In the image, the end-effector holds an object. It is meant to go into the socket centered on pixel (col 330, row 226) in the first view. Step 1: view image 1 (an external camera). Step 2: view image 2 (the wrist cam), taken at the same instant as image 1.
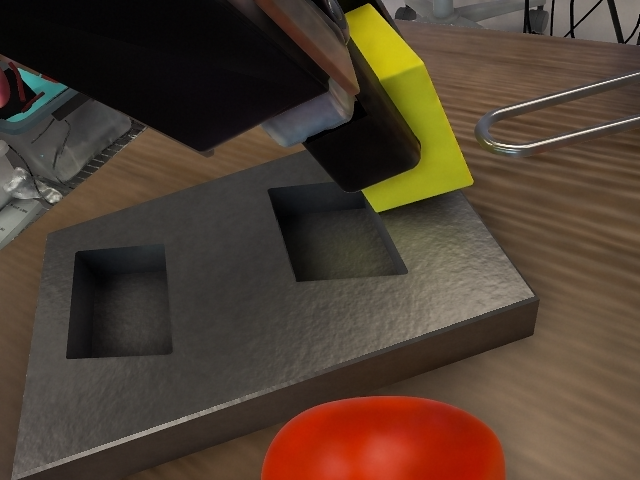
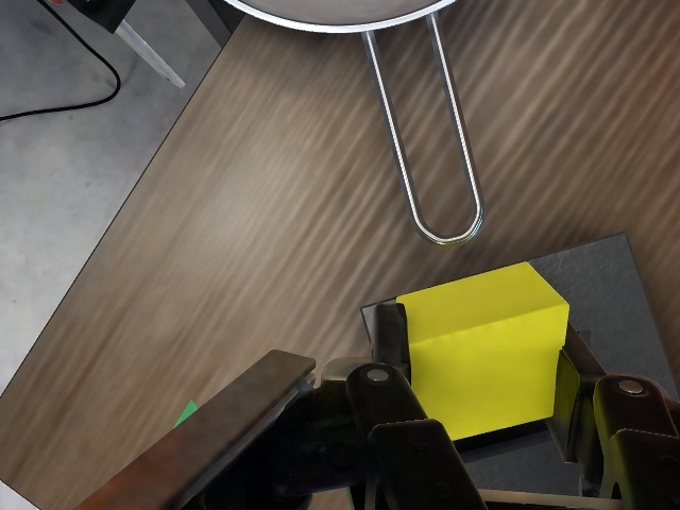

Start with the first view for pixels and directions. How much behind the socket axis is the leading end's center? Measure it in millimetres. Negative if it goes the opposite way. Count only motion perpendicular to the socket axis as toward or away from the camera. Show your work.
The first view: leading end at (399,160), socket at (330,226)
The second view: leading end at (457,324), socket at (522,397)
Let g be the gap along the axis, d the offset away from the first view's camera, and s the offset to the right in the first view
s ≈ 23.2 mm
In the first view it looks 14.0 mm out along the axis: 0.71 g + 0.7 d - 0.08 s = 14.0
In the second view it looks -26.8 mm out along the axis: 0.23 g - 0.69 d - 0.69 s = -26.8
Solving: g = 5.2 mm, d = 17.4 mm
So: 17.4

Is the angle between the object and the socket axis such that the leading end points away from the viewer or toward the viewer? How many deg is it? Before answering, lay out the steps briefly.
If it were straight, the object would be seen about 50° from end-on
It's seen about 50° from end-on
Its tail end leans 50 - 50 = 0°
So: 0 degrees

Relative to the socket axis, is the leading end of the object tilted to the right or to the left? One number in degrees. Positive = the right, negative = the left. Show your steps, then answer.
Leading end at (399,160)
10 mm back along its center line: (386,137)
If it were straight, that would be at (396,133)
The difference has a component of 10.4 px to the left
At about 3.54 px/mm, that's 10.4 / 3.54 = 2.9 mm
Its tail end leans asin(2.9 / 10) = 17° that way, so its leading end points to the right
So: 17

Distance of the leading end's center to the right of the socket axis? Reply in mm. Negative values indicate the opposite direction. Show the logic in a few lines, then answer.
Leading end at (399,160), socket at (330,226)
Gap along the axis ≈ 4.9 mm
Pushed straight in, it lands at (400,173)
Its miss has a component of 78.7 px to the right
Scale that way ≈ 3.39 px/mm
Offset = 78.7 / 3.39 = 23.2 mm
So: 23.2
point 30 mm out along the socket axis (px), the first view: (309,143)
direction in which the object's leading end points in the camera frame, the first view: [0.47, 0.57, 0.67]
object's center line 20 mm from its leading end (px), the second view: (467,349)
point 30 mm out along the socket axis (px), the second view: (544,416)
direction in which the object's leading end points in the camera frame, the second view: [0.05, -0.23, 0.97]
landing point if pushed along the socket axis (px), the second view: (456,323)

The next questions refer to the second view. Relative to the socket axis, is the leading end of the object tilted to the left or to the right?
left

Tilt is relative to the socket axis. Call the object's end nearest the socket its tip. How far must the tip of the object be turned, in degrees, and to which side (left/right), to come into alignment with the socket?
2 degrees, right
